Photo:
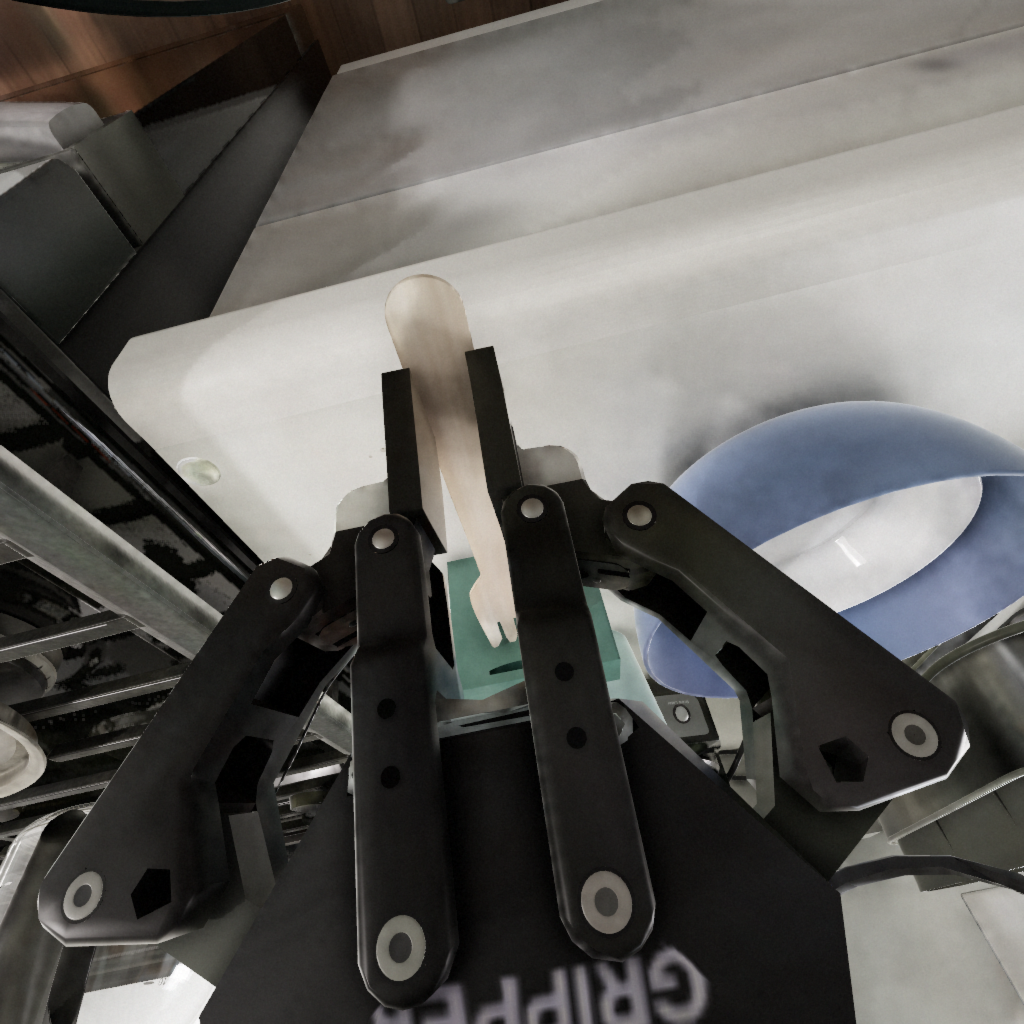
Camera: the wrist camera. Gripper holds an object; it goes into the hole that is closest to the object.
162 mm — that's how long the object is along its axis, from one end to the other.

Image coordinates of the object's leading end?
(520, 639)

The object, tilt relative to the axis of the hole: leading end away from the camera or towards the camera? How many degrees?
0°

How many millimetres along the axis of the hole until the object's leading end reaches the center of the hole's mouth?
2 mm

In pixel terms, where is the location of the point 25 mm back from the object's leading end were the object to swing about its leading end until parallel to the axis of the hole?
(512, 611)

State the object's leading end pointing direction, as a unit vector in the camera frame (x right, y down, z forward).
[0.15, 0.64, 0.75]

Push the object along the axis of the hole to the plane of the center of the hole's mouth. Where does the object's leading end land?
(521, 642)

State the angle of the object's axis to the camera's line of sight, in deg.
27

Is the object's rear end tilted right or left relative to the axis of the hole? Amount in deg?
0°

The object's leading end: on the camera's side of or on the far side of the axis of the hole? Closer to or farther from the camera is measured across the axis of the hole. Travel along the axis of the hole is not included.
Far side

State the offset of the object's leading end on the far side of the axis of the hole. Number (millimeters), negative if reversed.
10

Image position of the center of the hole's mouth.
(520, 664)
